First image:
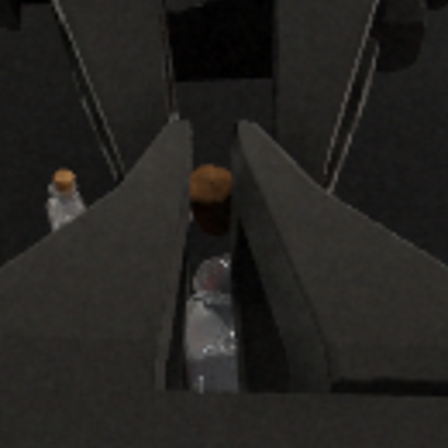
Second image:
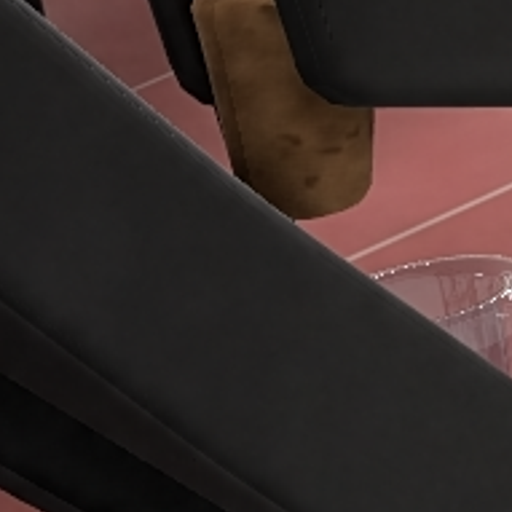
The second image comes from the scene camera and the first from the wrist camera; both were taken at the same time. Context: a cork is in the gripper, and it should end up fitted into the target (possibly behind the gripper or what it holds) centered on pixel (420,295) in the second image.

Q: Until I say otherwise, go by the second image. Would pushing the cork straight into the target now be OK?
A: Not yet. Swing the cork's upper end 10 deg left, pivoting on its leading end. Shift the cork 4 mm right and 4 mm away from the camera. Then push it straight in.
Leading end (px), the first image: (217, 225)
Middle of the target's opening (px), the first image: (227, 276)
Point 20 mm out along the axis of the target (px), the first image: (221, 175)
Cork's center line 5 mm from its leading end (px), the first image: (212, 204)
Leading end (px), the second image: (305, 209)
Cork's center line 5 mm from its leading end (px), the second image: (297, 90)
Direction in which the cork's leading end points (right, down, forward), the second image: [0.04, 0.94, 0.34]
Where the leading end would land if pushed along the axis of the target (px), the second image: (339, 343)
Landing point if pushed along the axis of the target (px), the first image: (219, 253)
